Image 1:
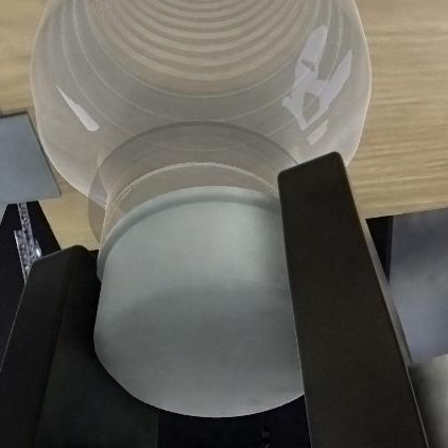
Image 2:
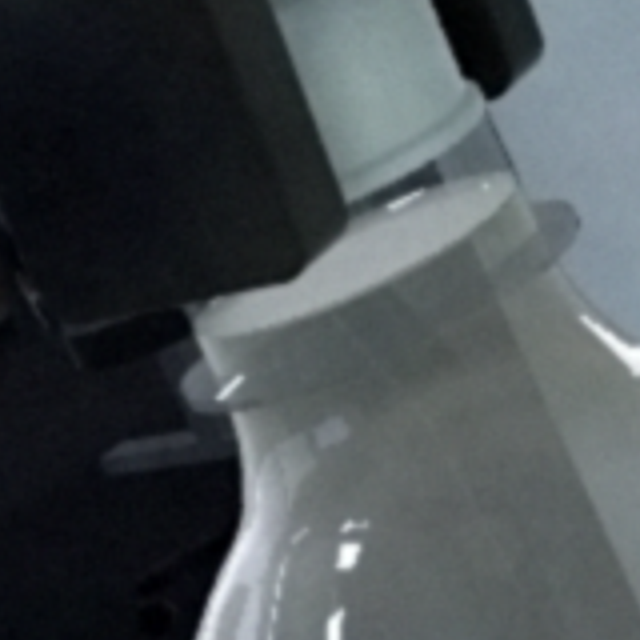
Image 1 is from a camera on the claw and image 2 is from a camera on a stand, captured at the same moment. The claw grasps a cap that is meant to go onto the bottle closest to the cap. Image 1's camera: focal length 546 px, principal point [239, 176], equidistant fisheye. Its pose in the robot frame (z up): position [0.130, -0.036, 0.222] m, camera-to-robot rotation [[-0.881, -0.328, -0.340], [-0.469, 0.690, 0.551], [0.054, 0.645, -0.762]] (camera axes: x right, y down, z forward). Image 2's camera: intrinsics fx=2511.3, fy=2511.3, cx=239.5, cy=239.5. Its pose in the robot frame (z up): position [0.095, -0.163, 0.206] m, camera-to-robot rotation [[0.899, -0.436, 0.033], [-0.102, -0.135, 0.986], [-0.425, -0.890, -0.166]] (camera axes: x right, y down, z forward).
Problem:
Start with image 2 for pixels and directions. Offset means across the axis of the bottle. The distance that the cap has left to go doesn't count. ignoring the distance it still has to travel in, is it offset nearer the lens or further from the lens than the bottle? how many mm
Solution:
nearer the lens, 1 mm
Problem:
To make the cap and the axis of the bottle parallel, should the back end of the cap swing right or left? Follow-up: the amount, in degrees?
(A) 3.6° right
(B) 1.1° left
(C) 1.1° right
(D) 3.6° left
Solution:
D
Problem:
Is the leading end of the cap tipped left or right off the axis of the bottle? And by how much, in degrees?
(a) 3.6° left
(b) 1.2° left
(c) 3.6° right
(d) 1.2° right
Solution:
a
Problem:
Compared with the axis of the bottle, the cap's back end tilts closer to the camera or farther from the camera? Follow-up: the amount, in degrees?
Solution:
Closer, 3.2°
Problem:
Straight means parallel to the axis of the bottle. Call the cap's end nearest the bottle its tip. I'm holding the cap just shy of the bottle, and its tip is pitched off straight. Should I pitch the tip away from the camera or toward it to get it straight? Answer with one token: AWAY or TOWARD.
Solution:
TOWARD
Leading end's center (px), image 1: [216, 279]
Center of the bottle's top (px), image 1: [200, 238]
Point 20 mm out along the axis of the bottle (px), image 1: [201, 373]
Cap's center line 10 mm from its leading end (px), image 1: [216, 345]
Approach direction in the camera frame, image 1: [-0.05, -0.64, 0.76]
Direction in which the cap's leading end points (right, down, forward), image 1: [-0.03, -0.58, 0.81]
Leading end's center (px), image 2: [292, 177]
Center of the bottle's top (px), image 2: [354, 253]
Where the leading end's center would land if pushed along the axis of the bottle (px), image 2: [333, 265]
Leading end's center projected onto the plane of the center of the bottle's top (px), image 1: [215, 238]
